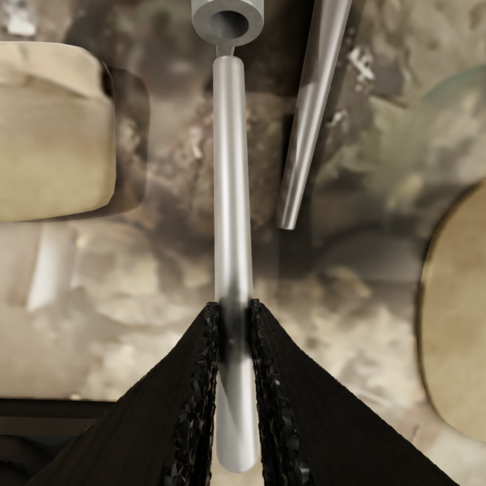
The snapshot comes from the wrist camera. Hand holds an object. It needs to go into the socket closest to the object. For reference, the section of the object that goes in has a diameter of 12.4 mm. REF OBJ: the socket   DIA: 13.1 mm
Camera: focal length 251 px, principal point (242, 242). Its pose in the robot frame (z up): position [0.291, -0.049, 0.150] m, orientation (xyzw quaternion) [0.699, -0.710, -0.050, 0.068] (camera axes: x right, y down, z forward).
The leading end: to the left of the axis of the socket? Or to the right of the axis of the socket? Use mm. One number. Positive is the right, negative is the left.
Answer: 0
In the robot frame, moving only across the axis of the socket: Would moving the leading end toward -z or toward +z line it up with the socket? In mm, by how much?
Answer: 4 mm +z
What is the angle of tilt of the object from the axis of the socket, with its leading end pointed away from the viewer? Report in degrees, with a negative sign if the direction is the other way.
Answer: +1
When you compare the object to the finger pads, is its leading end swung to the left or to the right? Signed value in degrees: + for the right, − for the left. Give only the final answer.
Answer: -1
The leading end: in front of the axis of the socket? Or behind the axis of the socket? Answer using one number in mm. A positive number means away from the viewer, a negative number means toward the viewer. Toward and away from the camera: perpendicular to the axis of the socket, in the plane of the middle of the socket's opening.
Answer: +4
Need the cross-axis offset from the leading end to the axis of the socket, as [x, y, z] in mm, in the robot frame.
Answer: [0.0, -0.3, 3.9]
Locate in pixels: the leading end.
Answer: (228, 62)
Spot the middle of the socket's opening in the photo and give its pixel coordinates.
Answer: (228, 26)
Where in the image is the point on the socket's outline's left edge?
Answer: (207, 25)
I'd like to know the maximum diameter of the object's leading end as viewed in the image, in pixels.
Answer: 31
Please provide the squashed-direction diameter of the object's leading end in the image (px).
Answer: 17
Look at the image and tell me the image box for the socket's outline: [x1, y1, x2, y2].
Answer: [207, 10, 249, 39]
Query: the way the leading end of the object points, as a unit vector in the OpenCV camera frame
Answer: [-0.02, -0.99, -0.15]
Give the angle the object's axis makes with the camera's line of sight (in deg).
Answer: 63
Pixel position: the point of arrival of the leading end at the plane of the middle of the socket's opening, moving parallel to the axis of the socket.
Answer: (227, 33)
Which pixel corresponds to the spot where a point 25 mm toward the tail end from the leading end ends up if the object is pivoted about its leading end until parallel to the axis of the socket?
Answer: (230, 140)
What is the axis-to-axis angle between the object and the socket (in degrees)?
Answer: 1
